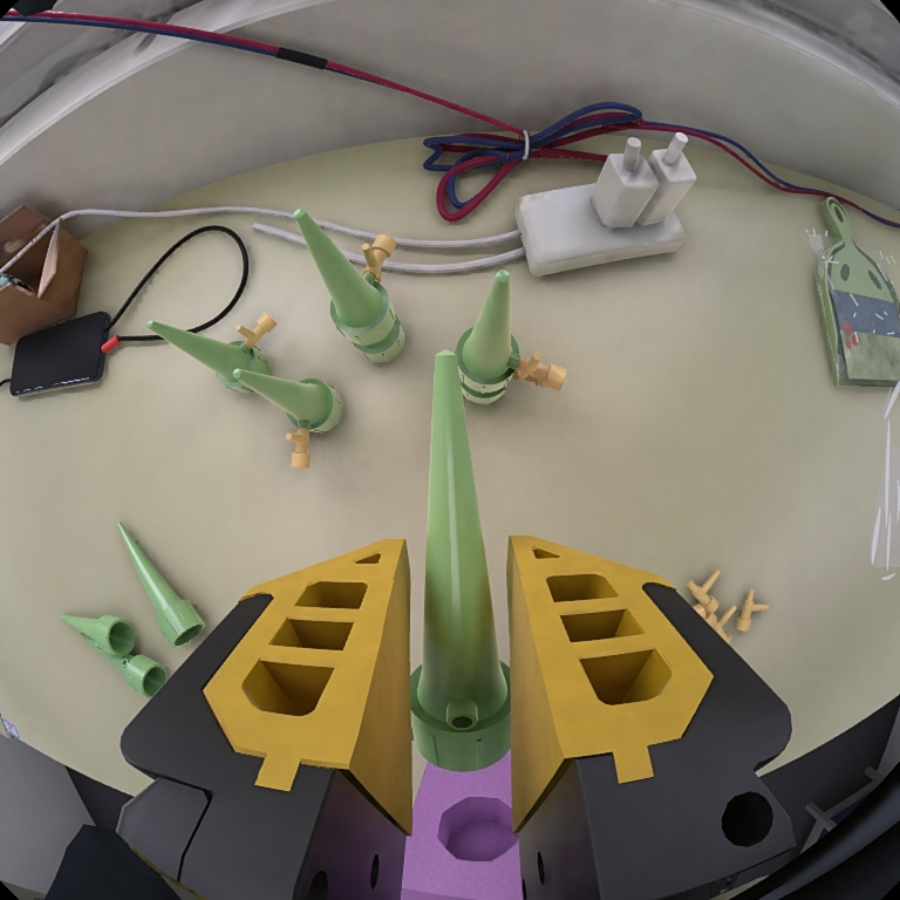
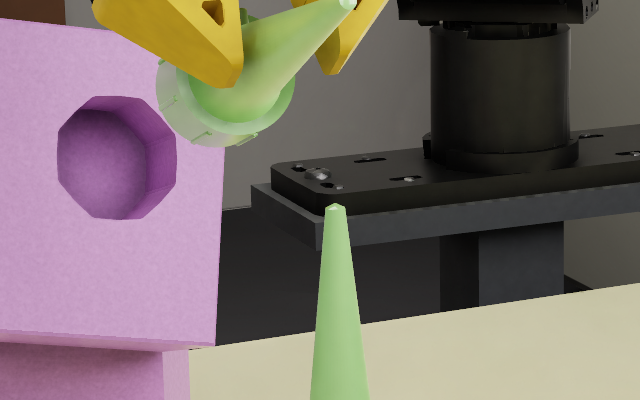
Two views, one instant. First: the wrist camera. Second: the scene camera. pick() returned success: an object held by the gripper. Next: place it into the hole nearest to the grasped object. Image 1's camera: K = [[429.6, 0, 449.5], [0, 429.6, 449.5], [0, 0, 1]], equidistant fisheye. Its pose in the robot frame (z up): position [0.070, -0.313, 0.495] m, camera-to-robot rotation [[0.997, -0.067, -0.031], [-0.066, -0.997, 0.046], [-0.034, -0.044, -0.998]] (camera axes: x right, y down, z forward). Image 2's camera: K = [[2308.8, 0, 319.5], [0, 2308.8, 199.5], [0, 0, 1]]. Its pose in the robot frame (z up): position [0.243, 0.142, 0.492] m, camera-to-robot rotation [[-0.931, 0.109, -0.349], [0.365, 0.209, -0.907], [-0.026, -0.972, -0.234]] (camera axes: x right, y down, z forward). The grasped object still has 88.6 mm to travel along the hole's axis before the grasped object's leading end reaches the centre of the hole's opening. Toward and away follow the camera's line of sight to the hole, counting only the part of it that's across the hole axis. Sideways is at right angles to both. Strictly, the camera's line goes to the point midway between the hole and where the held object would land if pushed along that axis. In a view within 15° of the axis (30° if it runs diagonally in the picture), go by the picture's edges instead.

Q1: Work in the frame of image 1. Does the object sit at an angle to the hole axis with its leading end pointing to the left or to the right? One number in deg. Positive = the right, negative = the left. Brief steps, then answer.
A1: Leading end at [464, 730]
50 mm back along its center line: [458, 601]
If it were straight, that would be at [446, 596]
The difference has a component of 11.6 px to the right
At about 4.46 px/mm, that's 11.6 / 4.46 = 2.6 mm
Its back end leans asin(2.6 / 50) = 3° that way, so its leading end points to the left
Answer: -3
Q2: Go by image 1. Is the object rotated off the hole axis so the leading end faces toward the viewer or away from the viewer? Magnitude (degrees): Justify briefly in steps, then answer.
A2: If it were straight, the object would be seen about 38° from end-on
It's seen about 35° from end-on
Its back end leans 38 - 35 = 3° toward the viewer, so its leading end points away from the viewer
Answer: away, 3°
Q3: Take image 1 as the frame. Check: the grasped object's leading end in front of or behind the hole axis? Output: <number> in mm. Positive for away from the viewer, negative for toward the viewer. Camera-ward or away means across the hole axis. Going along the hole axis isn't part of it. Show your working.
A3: Image 1: leading end at [464, 730], hole at [478, 828]
Image 2: leading end at [213, 88], hole at [117, 157]
Let g be the gap along the axis, d the offset away from image 1's camera, and s the offset to the right in image 1
s ≈ -0.1 mm
In image 1 it looks 30.3 mm out along the axis: 0.42 g + 0.91 d = 30.3
In image 2 it looks -7.5 mm across the axis (down is positive): 0.99 d - 0.16 s = -7.5
Solving: g = 88.6 mm, d = -7.6 mm
Answer: -7.6
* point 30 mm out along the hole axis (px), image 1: [474, 799]
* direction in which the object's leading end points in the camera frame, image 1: [0.04, 0.95, 0.30]
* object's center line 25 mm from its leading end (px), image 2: [241, 69]
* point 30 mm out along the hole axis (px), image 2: [149, 145]
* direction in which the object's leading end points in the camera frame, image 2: [-0.31, 0.13, 0.94]
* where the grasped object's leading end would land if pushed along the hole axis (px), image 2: [112, 131]
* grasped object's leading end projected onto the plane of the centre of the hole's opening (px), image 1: [480, 842]
